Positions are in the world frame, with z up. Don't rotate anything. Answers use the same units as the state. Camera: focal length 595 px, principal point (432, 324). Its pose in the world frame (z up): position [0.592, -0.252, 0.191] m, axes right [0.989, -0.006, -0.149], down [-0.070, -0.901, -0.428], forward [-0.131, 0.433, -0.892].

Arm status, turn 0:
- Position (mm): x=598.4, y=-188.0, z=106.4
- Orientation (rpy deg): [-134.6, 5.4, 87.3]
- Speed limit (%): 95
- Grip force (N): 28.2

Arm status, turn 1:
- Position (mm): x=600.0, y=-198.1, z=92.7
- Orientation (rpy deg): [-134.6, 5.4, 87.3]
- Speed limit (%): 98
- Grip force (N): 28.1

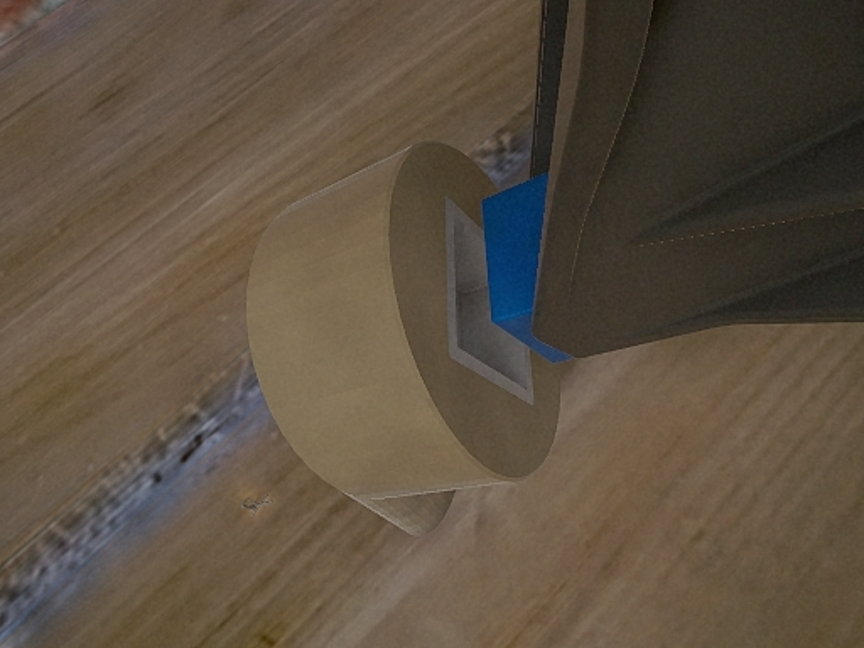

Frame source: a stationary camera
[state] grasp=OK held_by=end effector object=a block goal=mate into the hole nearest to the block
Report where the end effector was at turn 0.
x=598.4, y=-188.0, z=106.4
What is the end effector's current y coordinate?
-198.1 mm
